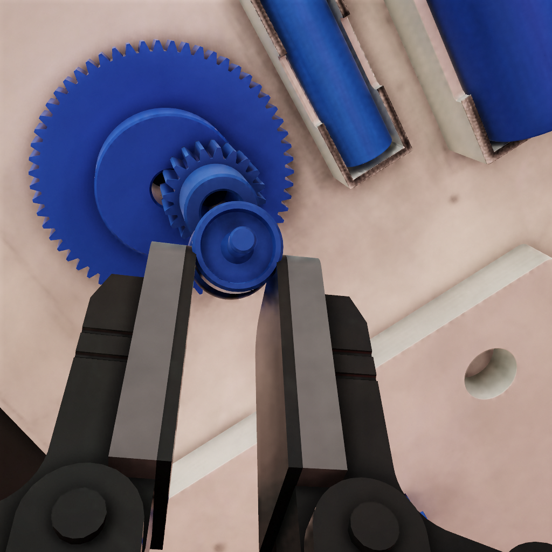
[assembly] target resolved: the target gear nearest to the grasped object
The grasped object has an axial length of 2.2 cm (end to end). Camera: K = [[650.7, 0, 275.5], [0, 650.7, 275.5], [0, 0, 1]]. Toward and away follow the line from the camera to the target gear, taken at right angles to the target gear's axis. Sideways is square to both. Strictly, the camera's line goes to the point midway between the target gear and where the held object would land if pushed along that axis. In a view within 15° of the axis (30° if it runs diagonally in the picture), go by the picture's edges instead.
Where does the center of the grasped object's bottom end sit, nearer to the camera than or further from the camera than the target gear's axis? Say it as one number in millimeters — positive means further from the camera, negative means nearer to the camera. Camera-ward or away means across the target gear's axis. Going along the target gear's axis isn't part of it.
0.3
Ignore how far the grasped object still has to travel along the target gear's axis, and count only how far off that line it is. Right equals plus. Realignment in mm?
2.6 mm
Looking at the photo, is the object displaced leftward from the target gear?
Yes
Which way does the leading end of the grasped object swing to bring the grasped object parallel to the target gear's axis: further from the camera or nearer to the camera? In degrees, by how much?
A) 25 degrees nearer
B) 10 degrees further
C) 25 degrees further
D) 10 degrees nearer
A
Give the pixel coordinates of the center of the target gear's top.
[222, 212]
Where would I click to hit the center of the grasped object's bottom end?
[230, 256]
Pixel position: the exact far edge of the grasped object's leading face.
[253, 293]
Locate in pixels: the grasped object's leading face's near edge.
[207, 219]
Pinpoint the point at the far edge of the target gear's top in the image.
[239, 244]
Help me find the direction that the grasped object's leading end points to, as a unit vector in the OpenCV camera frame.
[-0.15, 0.07, 0.99]
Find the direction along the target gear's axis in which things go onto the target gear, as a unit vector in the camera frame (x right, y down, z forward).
[-0.23, -0.35, 0.91]
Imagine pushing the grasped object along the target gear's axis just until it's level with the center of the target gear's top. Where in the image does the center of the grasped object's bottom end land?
[211, 219]
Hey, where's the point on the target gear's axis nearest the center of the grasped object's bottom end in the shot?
[243, 248]
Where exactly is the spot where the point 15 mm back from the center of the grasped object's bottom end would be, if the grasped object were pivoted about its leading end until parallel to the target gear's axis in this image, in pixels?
[247, 290]
